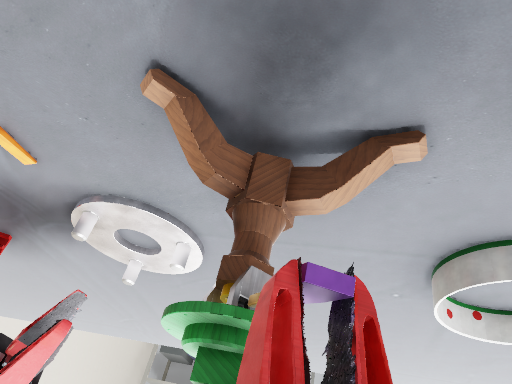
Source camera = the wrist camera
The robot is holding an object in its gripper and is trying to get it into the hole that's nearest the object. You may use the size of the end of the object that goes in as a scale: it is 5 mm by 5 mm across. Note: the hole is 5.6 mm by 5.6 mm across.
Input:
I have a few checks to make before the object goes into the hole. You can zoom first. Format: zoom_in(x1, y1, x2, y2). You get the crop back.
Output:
zoom_in(210, 250, 310, 350)
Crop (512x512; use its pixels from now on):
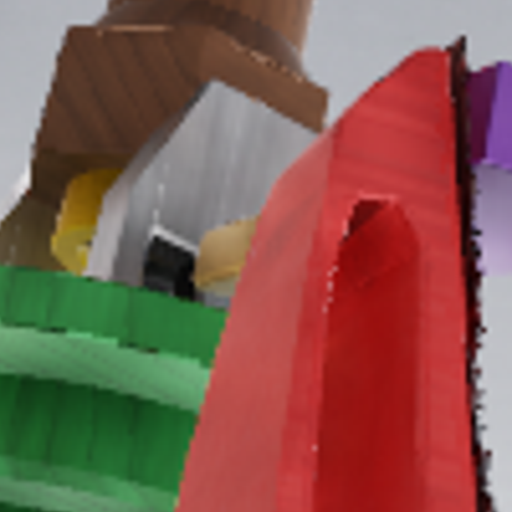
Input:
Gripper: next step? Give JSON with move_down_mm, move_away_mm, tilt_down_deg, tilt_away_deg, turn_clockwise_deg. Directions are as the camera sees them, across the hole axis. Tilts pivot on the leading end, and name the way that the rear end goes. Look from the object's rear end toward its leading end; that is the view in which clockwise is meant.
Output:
{"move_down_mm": -0.2, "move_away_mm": -0.4, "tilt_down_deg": 0, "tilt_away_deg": 19, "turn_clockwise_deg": 4}
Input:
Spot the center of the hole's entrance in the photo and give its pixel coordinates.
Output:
(174, 275)
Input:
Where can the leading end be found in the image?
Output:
(212, 265)
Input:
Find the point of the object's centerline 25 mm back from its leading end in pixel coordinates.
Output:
(310, 237)
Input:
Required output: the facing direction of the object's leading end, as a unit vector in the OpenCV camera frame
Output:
[-0.32, 0.34, 0.88]
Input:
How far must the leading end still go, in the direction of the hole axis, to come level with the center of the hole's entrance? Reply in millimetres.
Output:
5.4 mm
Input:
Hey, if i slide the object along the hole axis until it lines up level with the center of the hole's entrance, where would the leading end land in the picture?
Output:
(177, 275)
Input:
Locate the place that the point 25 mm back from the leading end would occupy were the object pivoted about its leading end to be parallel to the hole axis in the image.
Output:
(395, 210)
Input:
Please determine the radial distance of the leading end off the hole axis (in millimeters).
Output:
0.4
